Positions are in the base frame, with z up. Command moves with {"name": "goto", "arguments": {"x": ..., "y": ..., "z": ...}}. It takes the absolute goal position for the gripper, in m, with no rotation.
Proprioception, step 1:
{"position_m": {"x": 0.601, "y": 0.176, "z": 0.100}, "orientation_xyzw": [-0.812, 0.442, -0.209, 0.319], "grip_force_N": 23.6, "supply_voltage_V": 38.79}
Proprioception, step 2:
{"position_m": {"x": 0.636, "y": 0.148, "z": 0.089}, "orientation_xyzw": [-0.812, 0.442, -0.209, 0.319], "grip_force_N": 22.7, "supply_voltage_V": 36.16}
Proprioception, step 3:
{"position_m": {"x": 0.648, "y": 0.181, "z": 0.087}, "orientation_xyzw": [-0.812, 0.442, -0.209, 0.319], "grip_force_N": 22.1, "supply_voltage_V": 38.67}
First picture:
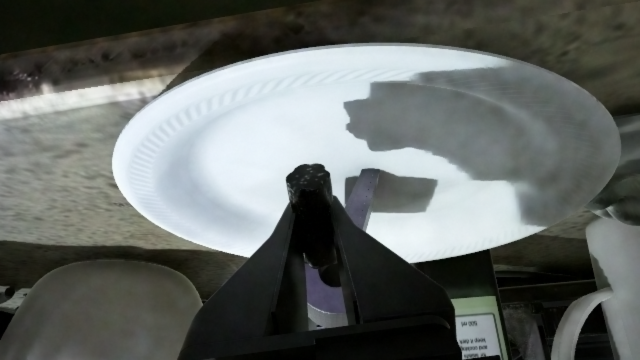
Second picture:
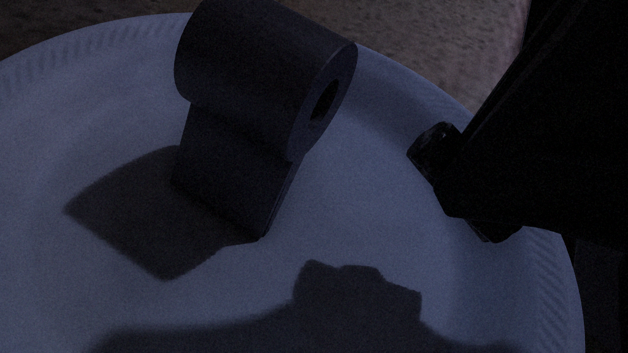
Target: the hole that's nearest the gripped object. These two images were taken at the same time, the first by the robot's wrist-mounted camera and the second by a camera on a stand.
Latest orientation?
[-0.812, 0.442, -0.209, 0.319]
